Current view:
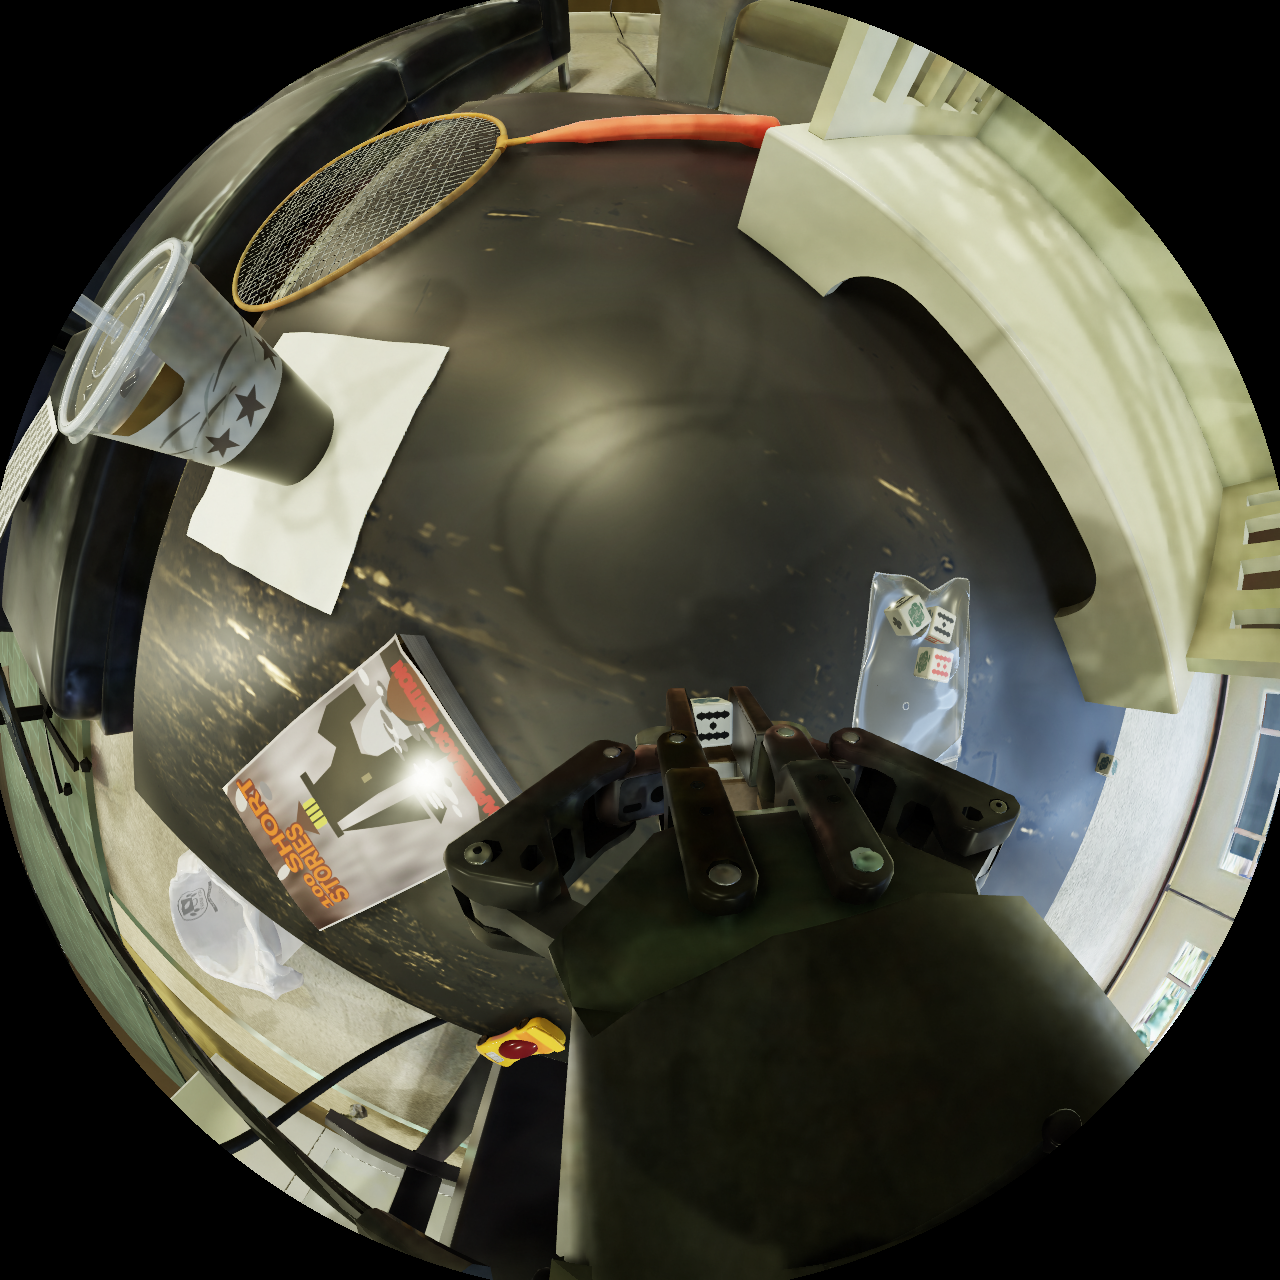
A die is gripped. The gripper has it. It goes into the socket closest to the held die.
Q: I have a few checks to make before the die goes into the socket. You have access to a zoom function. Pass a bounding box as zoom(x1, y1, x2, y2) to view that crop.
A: zoom(640, 690, 770, 820)
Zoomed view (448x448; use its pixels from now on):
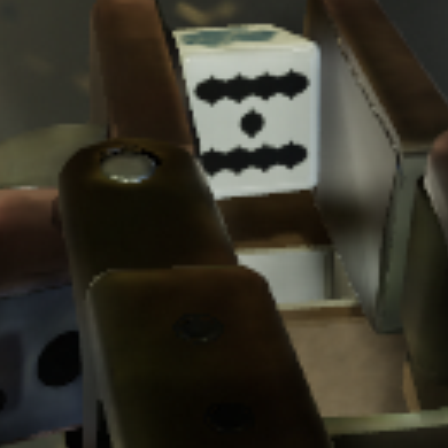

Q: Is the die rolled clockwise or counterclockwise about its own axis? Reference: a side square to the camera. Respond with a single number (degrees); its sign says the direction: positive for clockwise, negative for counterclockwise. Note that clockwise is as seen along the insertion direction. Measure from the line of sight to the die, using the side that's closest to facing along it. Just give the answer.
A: -17

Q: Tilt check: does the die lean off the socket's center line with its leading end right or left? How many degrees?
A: 0°

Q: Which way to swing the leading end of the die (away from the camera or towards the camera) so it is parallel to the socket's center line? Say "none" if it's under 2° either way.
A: none

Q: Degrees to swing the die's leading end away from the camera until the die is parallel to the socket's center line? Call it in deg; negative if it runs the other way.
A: 0

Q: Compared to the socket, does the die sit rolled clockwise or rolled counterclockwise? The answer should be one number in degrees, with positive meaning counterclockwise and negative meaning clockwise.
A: 9

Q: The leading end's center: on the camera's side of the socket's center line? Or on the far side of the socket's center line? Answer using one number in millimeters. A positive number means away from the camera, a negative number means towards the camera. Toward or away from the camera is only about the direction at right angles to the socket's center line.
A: 4

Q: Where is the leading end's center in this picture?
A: (228, 180)

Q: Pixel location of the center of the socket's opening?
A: (269, 277)

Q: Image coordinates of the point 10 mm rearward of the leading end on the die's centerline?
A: (227, 89)

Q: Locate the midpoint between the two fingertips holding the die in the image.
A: (230, 71)

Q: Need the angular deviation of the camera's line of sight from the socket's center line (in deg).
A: 73

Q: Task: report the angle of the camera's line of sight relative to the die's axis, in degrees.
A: 76

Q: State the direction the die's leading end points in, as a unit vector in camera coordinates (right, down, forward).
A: [0.03, 1.00, 0.01]

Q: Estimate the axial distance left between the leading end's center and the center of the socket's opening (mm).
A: 10

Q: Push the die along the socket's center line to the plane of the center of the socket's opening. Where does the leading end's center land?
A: (227, 268)

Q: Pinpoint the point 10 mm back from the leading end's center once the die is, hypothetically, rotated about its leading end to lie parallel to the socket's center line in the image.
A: (228, 89)
